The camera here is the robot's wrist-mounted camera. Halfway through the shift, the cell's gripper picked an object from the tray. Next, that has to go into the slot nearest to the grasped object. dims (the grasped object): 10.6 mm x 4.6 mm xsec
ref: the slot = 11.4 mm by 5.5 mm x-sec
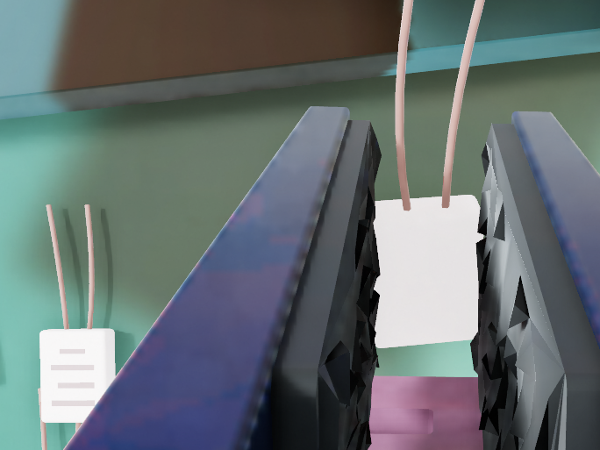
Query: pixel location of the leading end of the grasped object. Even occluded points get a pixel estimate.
[423, 333]

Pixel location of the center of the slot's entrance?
[379, 420]

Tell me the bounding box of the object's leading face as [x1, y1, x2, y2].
[368, 316, 478, 351]

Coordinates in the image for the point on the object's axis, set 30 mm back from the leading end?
[429, 45]

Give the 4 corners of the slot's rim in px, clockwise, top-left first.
[329, 407], [433, 408], [433, 434], [323, 433]

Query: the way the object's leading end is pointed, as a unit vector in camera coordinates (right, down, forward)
[-0.02, 0.83, 0.56]

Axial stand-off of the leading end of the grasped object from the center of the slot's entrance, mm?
10.4 mm

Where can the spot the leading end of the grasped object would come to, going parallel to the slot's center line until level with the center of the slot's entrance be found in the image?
[422, 421]

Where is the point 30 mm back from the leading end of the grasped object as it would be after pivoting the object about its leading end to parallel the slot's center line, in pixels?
[424, 30]

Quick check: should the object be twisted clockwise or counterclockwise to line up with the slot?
clockwise

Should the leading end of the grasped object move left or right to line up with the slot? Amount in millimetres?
Left, 4.6 mm

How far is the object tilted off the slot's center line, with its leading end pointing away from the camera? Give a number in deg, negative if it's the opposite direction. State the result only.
10

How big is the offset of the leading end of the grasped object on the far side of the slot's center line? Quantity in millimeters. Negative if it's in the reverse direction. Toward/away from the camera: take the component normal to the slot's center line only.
-0.3

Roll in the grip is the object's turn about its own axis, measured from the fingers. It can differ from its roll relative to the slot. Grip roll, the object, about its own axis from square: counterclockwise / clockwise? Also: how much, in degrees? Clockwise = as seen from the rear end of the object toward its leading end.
Counterclockwise, 10°

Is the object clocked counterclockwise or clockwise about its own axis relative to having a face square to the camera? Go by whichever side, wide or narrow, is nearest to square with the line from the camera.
Counterclockwise

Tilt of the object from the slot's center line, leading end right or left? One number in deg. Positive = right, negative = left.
-1
